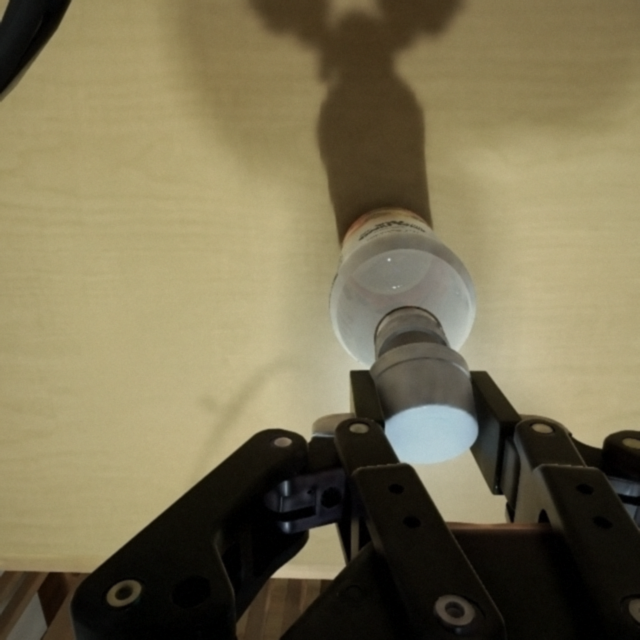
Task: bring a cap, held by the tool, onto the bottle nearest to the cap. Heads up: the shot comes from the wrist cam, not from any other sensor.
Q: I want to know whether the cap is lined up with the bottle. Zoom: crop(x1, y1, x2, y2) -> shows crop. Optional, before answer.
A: crop(330, 290, 520, 480)
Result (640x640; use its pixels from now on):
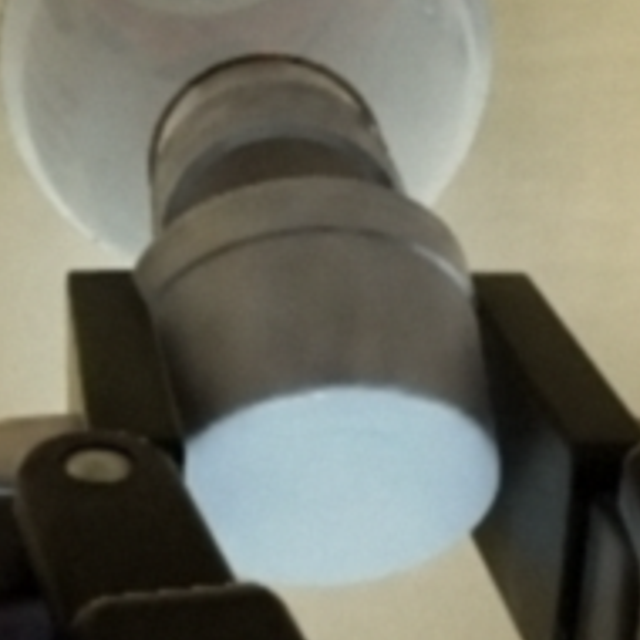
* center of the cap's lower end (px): [294, 295]
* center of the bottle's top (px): [282, 235]
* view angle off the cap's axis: 49°
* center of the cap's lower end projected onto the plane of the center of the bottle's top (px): [282, 243]
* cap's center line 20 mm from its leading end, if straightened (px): [317, 394]
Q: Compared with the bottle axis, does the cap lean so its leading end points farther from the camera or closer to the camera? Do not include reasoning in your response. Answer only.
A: closer
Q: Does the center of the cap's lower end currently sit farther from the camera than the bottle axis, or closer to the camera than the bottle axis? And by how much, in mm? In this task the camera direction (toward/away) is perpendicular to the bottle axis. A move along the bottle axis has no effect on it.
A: farther, 0.9 mm
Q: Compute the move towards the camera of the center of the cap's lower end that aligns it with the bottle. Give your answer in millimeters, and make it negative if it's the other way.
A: 0.9
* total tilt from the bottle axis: 24°
